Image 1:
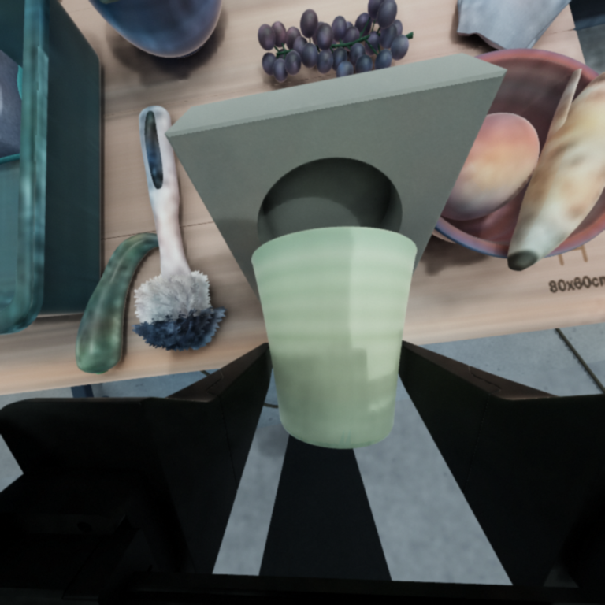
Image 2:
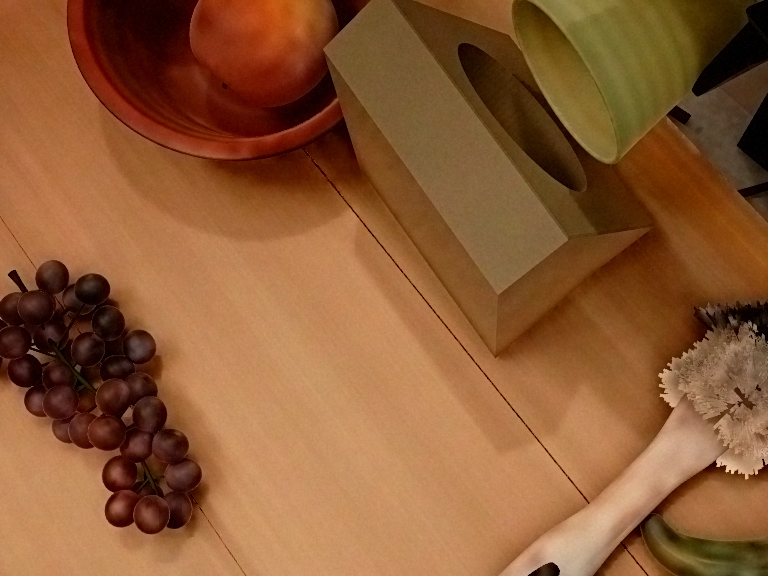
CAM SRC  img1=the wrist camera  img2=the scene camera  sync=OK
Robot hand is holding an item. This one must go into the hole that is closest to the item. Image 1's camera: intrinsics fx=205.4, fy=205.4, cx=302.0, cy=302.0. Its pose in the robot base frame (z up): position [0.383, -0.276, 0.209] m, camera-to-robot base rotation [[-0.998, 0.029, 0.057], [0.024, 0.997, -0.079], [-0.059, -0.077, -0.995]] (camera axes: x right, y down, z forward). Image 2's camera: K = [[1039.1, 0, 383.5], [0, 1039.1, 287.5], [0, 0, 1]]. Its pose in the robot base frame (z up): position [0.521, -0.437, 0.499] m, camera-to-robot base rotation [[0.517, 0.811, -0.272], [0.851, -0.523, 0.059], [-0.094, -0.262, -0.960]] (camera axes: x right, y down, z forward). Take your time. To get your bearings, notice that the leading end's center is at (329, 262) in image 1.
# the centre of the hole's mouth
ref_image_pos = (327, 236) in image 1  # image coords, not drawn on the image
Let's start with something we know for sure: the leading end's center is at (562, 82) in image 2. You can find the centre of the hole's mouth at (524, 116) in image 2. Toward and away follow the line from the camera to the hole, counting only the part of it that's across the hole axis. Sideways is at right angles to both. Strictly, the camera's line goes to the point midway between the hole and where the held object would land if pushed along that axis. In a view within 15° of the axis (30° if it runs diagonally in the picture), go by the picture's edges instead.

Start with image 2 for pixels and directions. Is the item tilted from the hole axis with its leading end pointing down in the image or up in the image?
up
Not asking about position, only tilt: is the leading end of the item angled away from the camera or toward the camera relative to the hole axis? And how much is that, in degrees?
toward, 26 deg
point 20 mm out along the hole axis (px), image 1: (329, 261)
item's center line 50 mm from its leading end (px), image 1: (332, 360)
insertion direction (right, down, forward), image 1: [0.01, -0.83, 0.55]
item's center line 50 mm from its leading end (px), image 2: (665, 19)
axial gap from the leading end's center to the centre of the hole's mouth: 21.4 mm
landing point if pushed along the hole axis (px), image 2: (523, 116)
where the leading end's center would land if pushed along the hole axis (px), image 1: (327, 235)
